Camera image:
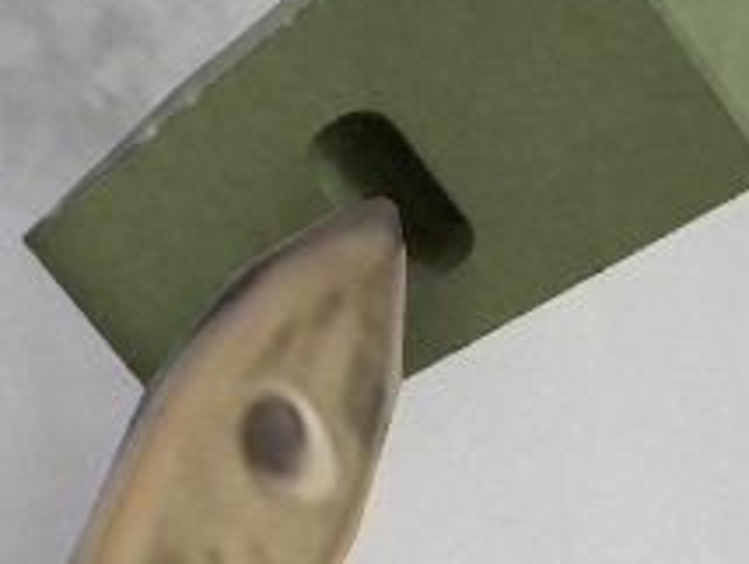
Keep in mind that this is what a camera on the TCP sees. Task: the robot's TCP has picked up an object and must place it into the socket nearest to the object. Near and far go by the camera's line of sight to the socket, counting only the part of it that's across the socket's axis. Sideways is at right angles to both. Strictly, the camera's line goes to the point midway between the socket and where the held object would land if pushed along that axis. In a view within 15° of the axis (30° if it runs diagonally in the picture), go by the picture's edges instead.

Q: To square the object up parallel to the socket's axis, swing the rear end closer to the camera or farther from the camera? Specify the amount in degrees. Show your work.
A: Leading end at (377, 210)
30 mm back along its center line: (271, 434)
If it were straight, that would be at (238, 378)
The difference has a component of 26.6 px farther from the camera
At about 8.62 px/mm, that's 26.6 / 8.62 = 3.1 mm
Its rear end leans asin(3.1 / 30) = 6° that way, so its leading end points closer to the camera
So: Closer, 6°

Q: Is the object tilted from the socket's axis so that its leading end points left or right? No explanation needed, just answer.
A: Left

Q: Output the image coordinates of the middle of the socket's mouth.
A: (388, 199)

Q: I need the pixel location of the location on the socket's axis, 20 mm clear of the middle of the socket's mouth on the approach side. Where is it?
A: (300, 305)

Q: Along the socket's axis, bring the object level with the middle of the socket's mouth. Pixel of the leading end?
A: (390, 194)
